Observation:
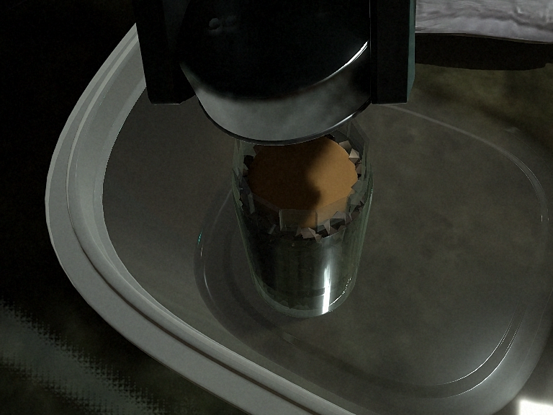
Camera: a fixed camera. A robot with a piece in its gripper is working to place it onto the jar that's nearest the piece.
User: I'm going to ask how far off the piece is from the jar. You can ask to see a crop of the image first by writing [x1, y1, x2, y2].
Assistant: [150, 0, 450, 300]
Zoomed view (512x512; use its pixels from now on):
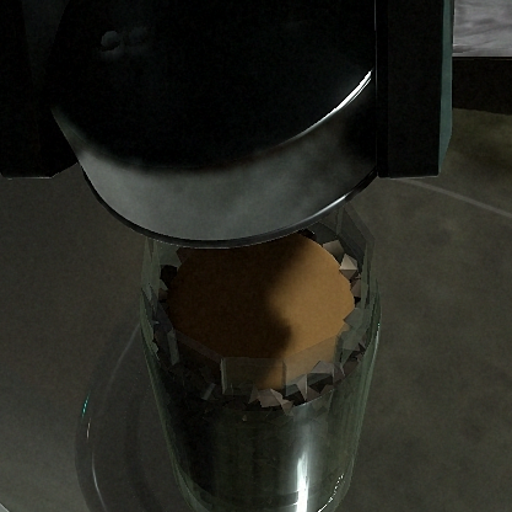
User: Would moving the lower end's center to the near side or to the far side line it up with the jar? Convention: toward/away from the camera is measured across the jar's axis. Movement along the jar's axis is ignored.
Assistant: Near side
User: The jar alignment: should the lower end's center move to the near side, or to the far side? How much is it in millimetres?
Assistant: 2 mm to the near side
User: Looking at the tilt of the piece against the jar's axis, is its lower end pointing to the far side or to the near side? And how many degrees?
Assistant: 2 degrees to the near side
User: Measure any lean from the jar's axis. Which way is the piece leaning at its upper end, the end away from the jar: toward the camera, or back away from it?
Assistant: Back away from it
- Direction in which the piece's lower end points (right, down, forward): [0.24, 0.48, 0.85]
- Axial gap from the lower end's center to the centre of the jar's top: 33 mm
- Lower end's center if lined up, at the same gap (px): [254, 121]
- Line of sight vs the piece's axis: 44 degrees
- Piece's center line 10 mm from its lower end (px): [224, 52]
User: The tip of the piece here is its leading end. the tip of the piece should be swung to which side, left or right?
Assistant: left
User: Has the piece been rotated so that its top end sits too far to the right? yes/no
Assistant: no
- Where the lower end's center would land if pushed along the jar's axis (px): [248, 250]
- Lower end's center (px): [242, 108]
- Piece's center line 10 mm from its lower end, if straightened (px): [239, 52]
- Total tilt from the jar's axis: 11 degrees
